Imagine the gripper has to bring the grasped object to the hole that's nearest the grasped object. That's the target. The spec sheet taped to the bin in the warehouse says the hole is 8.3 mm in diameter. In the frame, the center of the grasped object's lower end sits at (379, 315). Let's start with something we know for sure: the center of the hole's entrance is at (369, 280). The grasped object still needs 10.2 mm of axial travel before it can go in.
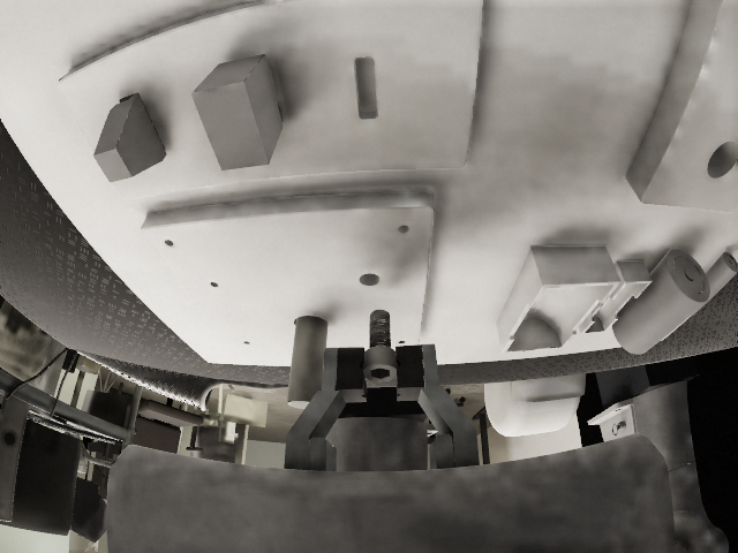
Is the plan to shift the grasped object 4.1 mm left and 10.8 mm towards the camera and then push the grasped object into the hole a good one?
No. Tilt the grasped object's rear end 12° away from the camera, pivoting on its leading end. Then make that move, and slide it straight in.
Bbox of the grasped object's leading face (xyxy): [369, 308, 390, 321]
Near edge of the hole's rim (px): (369, 273)
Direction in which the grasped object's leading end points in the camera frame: [0.01, -0.67, 0.74]
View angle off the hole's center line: 55°
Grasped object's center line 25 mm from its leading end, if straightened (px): (380, 372)
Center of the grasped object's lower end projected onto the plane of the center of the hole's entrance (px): (379, 294)
